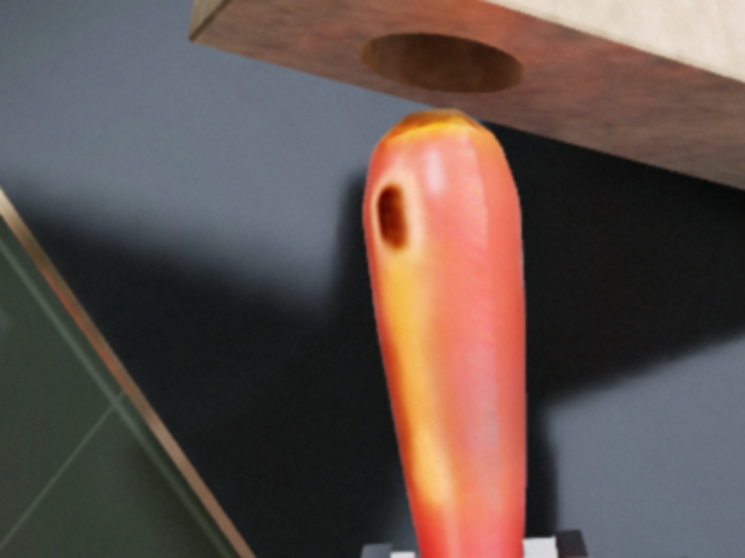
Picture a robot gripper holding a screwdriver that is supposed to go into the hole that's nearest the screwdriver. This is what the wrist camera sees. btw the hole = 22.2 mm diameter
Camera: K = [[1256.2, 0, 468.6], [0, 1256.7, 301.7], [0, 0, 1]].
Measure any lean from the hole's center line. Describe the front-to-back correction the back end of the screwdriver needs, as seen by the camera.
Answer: Leaning toward the camera

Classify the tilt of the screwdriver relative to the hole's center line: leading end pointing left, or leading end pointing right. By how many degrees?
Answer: Left, 12 degrees

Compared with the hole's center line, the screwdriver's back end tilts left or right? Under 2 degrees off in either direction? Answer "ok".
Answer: Right

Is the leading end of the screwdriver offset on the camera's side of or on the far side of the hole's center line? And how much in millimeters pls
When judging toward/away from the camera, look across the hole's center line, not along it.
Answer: Far side, 0.7 mm

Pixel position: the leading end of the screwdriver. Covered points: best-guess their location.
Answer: (432, 114)

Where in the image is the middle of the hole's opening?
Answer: (442, 65)

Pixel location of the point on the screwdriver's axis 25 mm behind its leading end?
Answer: (449, 302)

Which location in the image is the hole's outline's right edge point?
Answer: (525, 76)

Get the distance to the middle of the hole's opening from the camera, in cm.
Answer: 17.0 cm

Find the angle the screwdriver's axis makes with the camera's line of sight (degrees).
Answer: 80 degrees

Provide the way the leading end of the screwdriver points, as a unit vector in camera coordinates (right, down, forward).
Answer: [-0.09, -1.00, 0.03]

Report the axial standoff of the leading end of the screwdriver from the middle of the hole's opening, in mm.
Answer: 6.7 mm

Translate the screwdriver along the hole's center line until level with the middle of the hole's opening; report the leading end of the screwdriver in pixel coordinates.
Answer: (438, 66)
